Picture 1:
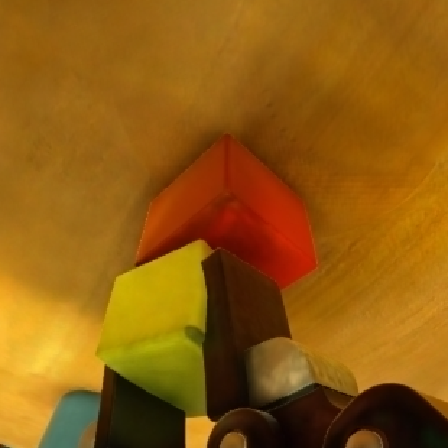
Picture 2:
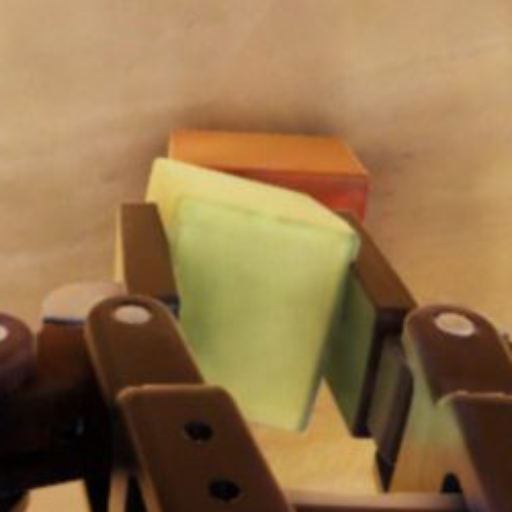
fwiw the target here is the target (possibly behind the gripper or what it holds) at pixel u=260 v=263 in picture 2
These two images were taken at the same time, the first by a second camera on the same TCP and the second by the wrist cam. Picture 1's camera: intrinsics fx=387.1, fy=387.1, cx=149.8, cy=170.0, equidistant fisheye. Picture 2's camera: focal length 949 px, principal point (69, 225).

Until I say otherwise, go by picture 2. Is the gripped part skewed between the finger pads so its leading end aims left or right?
right
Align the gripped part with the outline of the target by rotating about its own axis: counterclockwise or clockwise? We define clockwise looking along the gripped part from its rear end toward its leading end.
counterclockwise
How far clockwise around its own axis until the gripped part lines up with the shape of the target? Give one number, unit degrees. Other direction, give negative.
-9
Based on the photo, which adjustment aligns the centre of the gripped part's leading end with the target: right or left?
right
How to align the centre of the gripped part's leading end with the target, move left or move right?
right
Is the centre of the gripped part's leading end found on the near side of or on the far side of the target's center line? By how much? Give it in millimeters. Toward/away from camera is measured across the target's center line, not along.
5 mm to the near side
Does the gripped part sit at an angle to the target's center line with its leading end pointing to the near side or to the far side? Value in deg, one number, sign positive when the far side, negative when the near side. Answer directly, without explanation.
5
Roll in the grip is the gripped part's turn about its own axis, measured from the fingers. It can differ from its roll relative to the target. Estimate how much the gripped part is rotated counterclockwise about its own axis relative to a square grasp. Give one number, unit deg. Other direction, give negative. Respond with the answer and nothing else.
-8
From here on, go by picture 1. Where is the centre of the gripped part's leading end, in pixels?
(195, 295)
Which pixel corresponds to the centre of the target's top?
(226, 269)
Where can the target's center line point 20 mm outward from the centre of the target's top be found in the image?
(225, 331)
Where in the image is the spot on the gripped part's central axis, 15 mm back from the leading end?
(186, 340)
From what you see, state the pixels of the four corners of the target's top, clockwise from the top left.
(130, 267), (227, 189), (322, 267), (224, 325)
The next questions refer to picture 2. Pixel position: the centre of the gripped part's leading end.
(212, 259)
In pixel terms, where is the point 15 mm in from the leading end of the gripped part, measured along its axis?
(218, 284)
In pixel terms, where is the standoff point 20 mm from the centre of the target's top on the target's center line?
(274, 307)
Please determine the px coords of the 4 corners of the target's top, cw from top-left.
(169, 164), (373, 175), (346, 356), (156, 345)
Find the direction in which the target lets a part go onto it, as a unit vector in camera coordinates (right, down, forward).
[0.07, -0.34, 0.94]
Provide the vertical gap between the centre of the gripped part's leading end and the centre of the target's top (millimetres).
5
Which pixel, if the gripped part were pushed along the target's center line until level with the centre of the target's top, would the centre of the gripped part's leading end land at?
(210, 250)
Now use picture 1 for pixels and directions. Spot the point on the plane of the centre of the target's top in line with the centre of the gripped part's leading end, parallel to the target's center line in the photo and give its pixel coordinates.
(196, 282)
